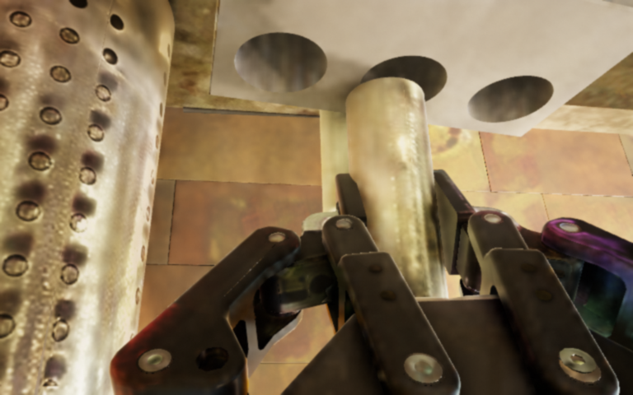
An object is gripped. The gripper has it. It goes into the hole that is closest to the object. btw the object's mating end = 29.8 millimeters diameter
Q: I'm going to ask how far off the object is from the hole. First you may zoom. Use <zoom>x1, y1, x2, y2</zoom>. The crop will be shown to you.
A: <zoom>200, 0, 530, 330</zoom>
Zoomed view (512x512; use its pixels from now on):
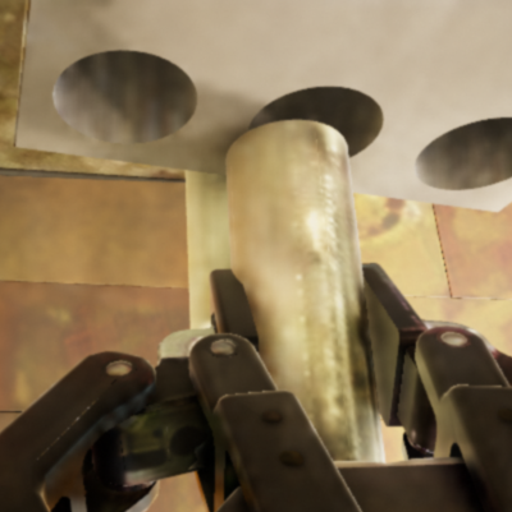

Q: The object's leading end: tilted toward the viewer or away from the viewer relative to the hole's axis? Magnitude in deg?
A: 1 degree toward

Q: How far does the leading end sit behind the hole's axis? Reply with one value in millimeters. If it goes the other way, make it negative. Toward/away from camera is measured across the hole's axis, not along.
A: 6.9

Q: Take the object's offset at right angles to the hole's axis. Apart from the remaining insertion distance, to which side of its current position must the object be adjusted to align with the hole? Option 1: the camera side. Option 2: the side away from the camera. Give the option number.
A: 1

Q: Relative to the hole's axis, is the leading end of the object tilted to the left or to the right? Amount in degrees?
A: 0 degrees

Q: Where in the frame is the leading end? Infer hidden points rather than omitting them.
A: (285, 154)

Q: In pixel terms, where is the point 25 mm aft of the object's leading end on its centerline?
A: (293, 245)

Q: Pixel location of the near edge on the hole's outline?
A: (311, 87)

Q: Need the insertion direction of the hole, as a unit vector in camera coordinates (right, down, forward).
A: [-0.02, -0.92, 0.39]

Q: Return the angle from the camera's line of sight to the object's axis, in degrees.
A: 57

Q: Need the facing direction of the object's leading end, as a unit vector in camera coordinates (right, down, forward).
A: [-0.02, -0.93, 0.37]

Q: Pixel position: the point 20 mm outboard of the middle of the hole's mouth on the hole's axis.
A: (322, 203)

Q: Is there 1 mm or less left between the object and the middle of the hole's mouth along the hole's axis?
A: Yes

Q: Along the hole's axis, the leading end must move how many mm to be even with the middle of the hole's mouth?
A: 0.8 mm

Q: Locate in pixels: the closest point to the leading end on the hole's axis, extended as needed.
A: (314, 133)

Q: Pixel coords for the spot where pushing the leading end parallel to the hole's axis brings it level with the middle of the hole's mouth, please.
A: (285, 151)
